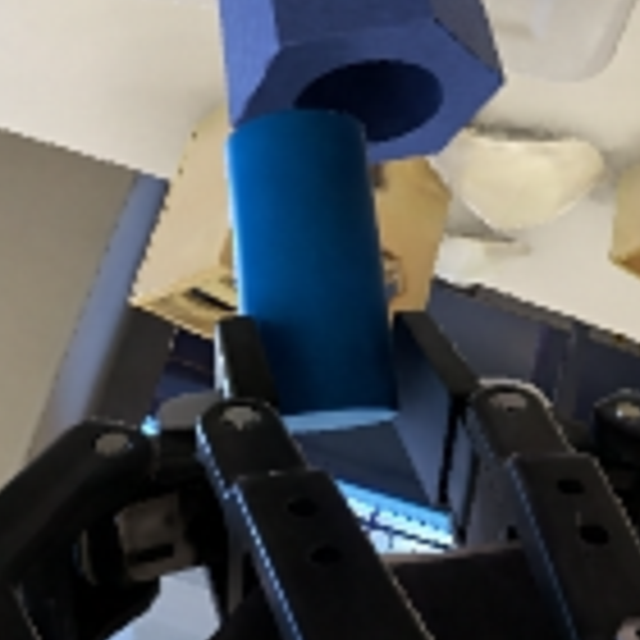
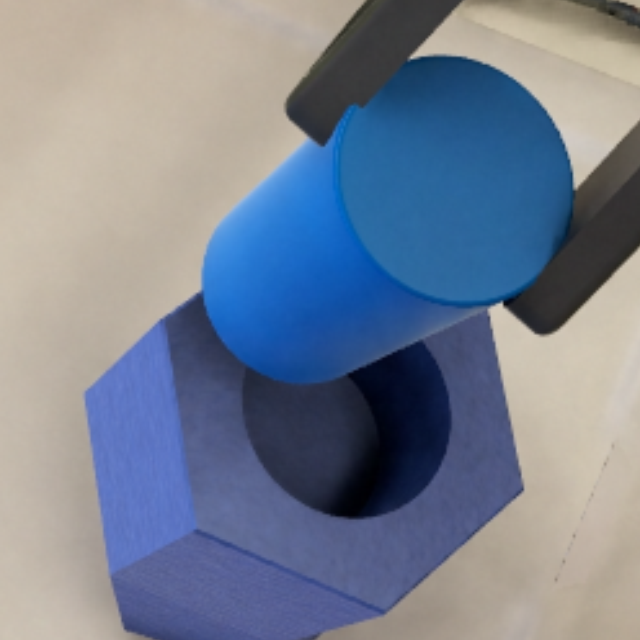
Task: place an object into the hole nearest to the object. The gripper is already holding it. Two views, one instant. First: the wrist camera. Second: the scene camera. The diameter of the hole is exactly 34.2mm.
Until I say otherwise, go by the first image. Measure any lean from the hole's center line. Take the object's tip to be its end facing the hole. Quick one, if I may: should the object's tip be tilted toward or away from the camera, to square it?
Away

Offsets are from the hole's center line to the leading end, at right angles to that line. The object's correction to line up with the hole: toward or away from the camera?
Away

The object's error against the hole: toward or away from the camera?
Toward

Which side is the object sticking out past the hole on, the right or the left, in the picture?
left
